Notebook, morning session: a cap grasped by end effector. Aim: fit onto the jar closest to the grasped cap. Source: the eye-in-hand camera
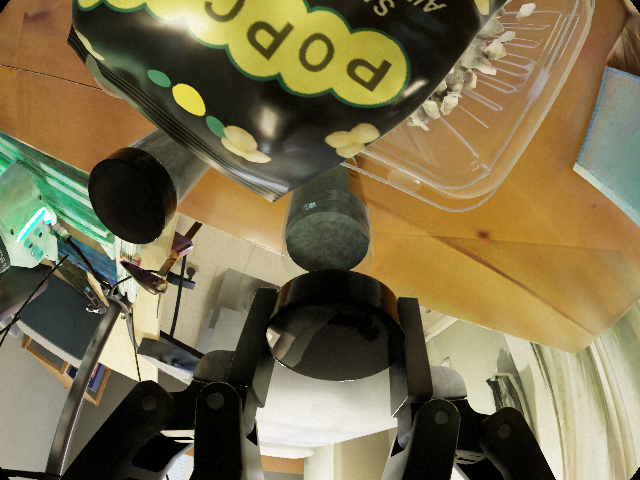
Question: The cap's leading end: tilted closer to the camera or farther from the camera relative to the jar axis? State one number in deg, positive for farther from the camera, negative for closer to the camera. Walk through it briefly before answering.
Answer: Leading end at (335, 318)
10 mm back along its center line: (334, 342)
If it were straight, that would be at (336, 344)
The difference has a component of 1.6 px closer to the camera
At about 1.5 px/mm, that's 1.6 / 1.5 = 1.1 mm
Its back end leans asin(1.1 / 10) = 6° that way, so its leading end points farther from the camera
=> 6
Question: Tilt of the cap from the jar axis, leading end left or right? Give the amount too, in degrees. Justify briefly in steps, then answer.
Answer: Leading end at (335, 318)
10 mm back along its center line: (334, 342)
If it were straight, that would be at (336, 344)
The difference has a component of 2.2 px left
At about 3.15 px/mm, that's 2.2 / 3.15 = 0.7 mm
Its back end leans asin(0.7 / 10) = 4° that way, so its leading end points right
=> right, 4°
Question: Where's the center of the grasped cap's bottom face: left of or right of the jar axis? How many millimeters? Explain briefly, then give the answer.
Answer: Leading end at (335, 318), jar at (327, 246)
Gap along the axis ≈ 38.3 mm
Pushed straight on, it lands at (333, 246)
Its miss has a component of 6.5 px right
Scale that way ≈ 2.26 px/mm
Offset = 6.5 / 2.26 = 2.9 mm
=> right, 2.9 mm
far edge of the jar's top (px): (328, 275)
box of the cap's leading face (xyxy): [271, 268, 401, 354]
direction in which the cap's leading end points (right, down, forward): [0.09, -0.54, 0.84]
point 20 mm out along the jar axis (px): (327, 279)
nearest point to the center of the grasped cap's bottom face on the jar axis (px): (327, 318)
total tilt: 7°
